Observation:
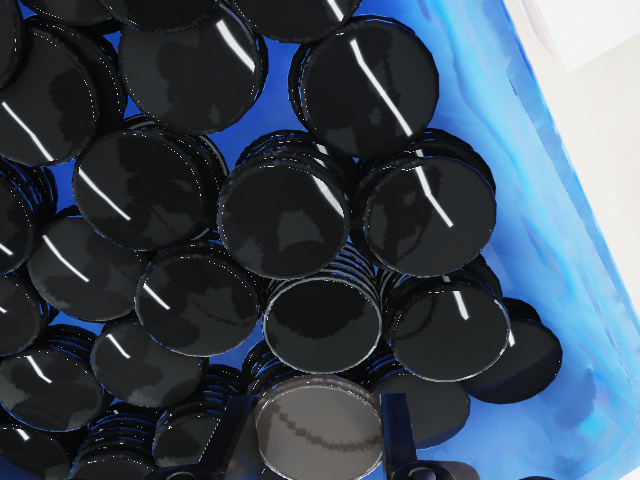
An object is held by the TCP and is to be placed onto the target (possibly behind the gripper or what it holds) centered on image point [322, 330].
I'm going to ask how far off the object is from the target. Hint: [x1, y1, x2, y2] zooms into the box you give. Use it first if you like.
[160, 140, 500, 480]
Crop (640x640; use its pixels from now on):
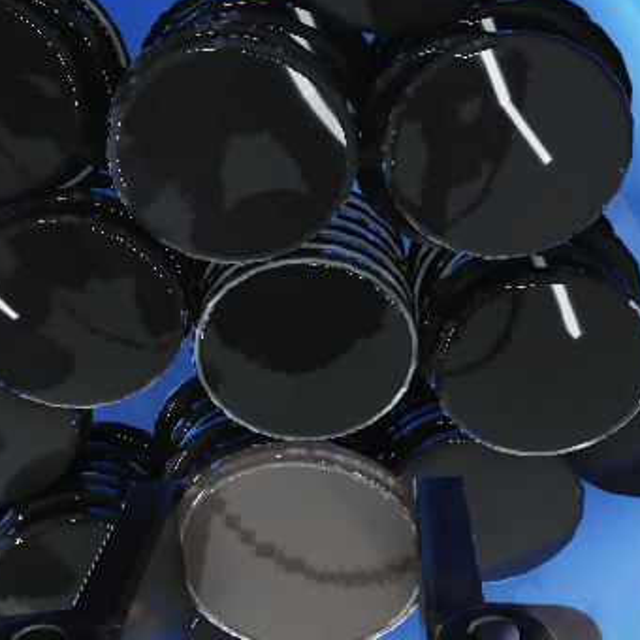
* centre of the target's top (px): [306, 359]
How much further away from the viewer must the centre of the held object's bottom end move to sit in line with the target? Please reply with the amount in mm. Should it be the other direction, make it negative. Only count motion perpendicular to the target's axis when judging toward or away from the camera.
-9
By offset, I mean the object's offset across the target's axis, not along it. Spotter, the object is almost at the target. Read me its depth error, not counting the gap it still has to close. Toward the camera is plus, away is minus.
-9 mm
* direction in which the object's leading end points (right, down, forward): [0.07, -0.44, 0.89]
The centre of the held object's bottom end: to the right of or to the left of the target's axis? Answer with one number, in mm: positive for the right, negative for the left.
-1
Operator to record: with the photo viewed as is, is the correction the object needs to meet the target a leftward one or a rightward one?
Rightward
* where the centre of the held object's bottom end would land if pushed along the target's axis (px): [300, 405]
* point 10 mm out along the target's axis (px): [306, 398]
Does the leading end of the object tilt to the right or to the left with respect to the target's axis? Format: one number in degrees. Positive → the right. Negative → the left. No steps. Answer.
4
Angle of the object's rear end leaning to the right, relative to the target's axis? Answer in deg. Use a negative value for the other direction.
-4
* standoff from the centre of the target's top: 30 mm
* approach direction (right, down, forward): [-0.01, -0.47, 0.88]
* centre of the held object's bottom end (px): [301, 543]
